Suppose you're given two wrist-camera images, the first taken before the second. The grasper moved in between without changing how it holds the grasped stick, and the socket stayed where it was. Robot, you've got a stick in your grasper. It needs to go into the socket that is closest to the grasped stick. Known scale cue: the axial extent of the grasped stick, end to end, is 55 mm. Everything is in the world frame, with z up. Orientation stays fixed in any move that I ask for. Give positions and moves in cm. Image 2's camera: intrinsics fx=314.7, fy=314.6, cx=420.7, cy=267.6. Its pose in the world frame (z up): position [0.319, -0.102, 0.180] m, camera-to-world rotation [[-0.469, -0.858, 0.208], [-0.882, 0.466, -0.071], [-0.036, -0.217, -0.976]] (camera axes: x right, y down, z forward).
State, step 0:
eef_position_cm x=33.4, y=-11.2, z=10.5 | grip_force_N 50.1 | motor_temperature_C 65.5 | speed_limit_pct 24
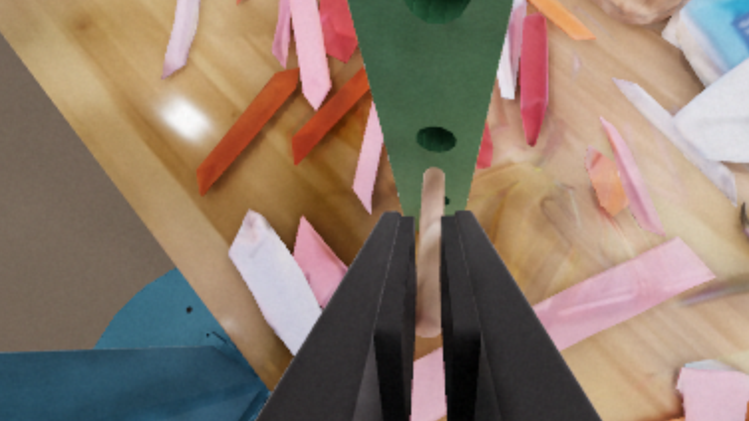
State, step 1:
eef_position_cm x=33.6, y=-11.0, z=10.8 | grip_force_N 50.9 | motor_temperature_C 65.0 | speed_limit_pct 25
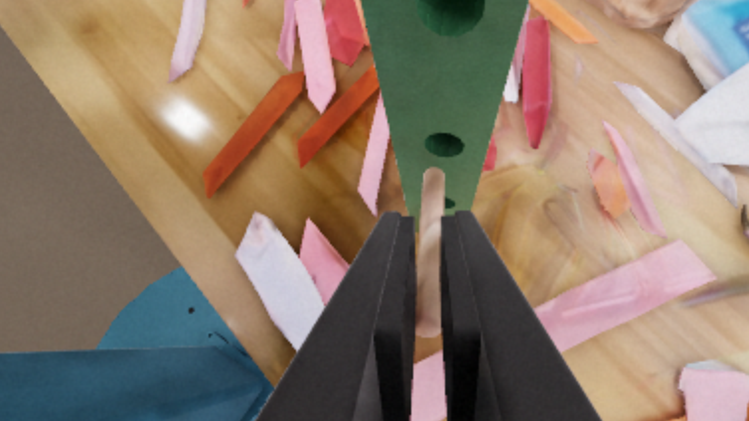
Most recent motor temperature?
65.0 C
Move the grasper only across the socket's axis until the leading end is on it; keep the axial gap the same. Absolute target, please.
x=33.5, y=-11.2, z=11.2
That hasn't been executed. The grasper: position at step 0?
x=33.4, y=-11.2, z=10.5
